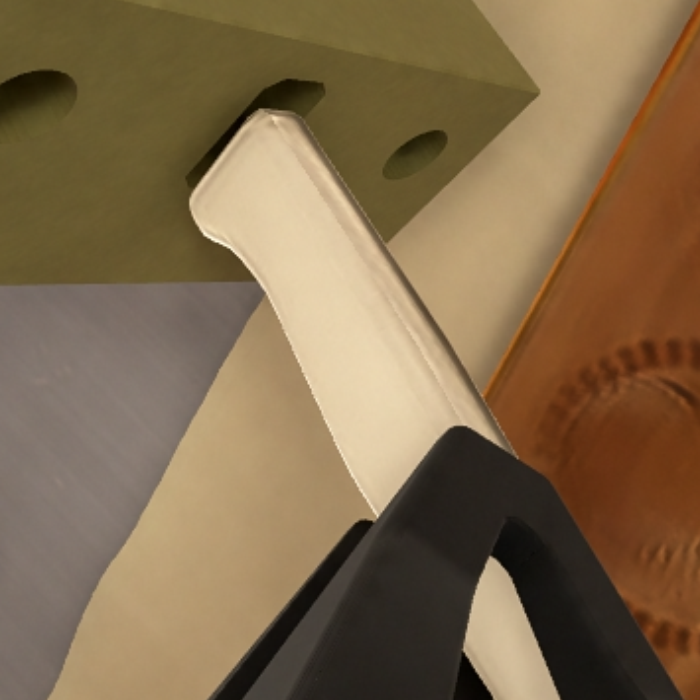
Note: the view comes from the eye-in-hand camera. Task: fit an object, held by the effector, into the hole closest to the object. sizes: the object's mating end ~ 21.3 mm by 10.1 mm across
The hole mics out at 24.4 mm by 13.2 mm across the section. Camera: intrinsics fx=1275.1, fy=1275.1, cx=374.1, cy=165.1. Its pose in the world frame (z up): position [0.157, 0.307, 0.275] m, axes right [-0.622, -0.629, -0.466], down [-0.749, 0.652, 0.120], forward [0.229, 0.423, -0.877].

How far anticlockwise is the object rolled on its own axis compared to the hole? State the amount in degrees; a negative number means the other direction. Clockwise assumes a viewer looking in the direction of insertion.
3

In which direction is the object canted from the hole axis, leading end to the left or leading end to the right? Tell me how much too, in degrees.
0°

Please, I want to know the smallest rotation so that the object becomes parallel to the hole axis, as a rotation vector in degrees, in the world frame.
[-1, -6, -3]

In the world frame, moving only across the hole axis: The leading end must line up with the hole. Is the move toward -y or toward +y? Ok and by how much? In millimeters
-y, 2 mm

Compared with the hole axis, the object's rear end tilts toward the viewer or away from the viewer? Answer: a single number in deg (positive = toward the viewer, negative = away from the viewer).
6

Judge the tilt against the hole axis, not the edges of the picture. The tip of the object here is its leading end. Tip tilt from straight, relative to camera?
6° away from the camera.

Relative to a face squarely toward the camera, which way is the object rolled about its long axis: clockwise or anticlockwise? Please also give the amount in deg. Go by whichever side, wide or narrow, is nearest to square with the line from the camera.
anticlockwise, 35°

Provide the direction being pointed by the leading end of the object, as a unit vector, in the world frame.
[0.95, 0.05, -0.32]

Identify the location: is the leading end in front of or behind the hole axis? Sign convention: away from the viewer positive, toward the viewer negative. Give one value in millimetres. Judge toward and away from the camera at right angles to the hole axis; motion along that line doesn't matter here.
-2

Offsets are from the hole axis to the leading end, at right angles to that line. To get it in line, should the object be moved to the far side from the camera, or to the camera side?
To the far side from the camera, 2 mm.

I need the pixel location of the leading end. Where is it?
[238, 152]

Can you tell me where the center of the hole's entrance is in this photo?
[255, 135]

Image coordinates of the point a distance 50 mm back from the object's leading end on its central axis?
[406, 438]

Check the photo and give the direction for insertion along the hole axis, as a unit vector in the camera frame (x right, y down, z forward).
[-0.50, -0.76, 0.42]

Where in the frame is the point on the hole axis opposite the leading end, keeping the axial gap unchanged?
[262, 146]

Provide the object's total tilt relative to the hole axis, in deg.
6°
